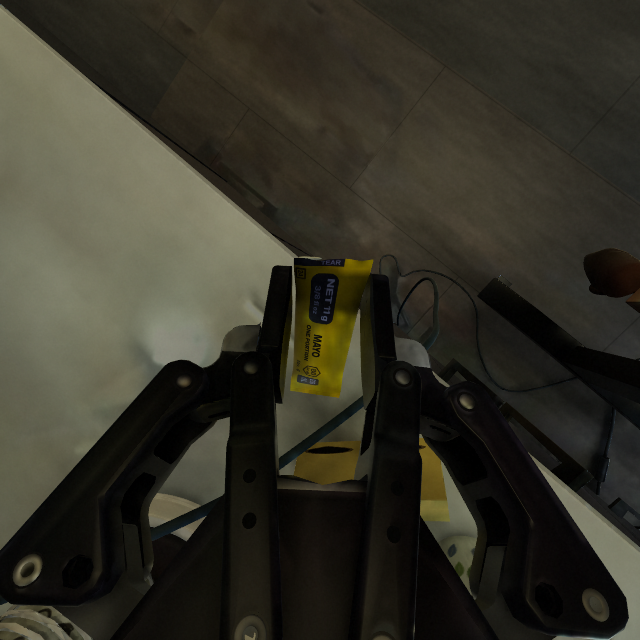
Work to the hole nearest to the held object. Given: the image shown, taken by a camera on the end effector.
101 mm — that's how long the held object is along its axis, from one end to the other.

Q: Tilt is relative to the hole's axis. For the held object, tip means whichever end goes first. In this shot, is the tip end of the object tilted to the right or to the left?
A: It's tilted to the left.
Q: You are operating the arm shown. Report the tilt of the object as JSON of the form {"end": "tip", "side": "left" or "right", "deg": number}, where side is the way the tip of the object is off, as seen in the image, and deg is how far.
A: {"end": "tip", "side": "left", "deg": 15}
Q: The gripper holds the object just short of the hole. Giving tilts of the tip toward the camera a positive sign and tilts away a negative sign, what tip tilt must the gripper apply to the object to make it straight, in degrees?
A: +19°
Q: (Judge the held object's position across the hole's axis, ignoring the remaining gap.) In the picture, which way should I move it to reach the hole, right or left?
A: left
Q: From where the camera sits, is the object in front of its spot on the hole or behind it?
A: in front
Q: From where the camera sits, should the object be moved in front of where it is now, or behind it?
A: behind
